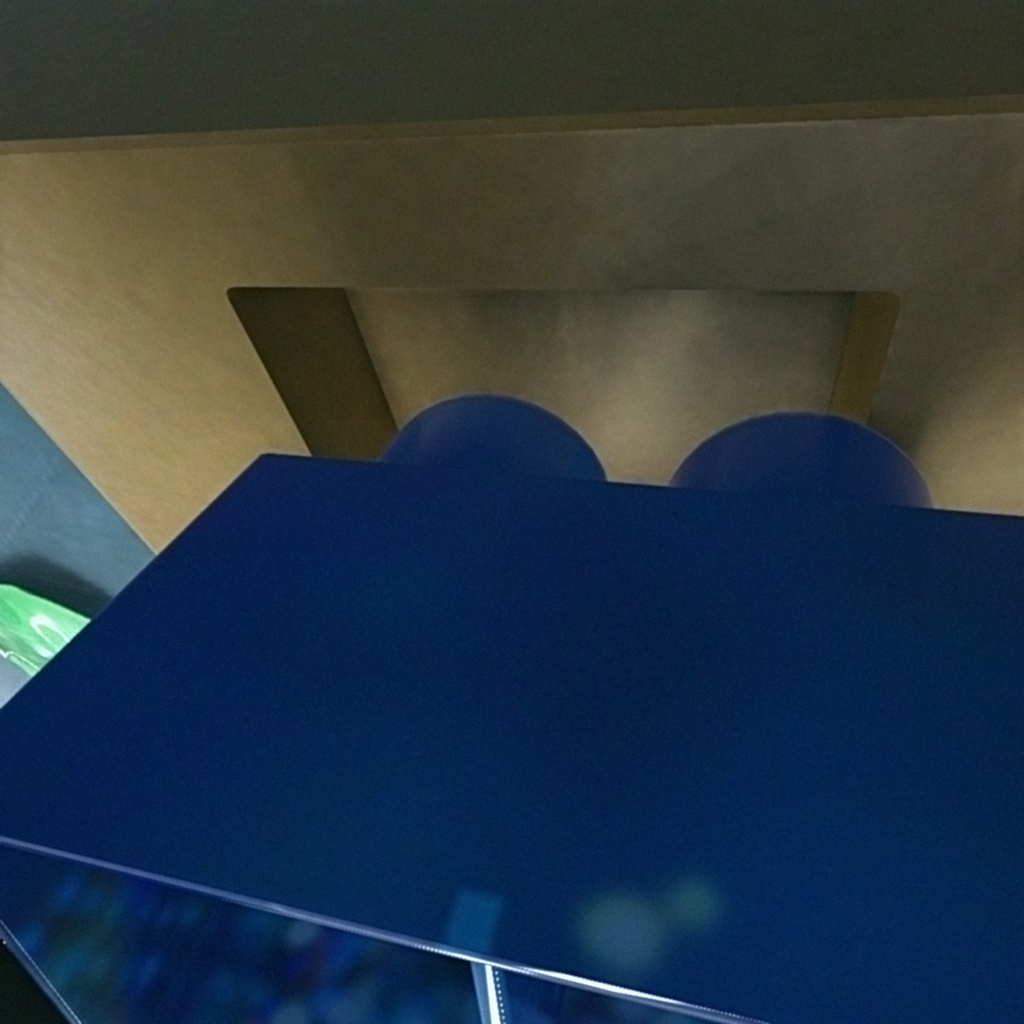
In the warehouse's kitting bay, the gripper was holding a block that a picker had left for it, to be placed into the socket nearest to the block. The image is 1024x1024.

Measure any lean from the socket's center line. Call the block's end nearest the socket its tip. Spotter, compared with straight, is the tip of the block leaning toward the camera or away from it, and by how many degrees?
Away from the camera, 18.8°

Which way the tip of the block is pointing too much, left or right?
It points too much to the right.

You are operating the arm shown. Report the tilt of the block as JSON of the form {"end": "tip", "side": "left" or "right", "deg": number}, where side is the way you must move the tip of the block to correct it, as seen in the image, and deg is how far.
{"end": "tip", "side": "left", "deg": 4.1}

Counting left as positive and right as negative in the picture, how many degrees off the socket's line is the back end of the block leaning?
4.1°

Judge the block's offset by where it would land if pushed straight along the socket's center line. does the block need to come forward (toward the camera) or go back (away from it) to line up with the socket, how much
forward, 4 mm

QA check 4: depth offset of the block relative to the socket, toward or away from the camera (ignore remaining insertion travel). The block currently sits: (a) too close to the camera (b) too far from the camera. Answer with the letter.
b

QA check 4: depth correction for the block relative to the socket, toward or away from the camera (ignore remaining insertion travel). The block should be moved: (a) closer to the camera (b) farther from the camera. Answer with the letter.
a

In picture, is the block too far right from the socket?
Yes

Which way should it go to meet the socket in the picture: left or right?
Left
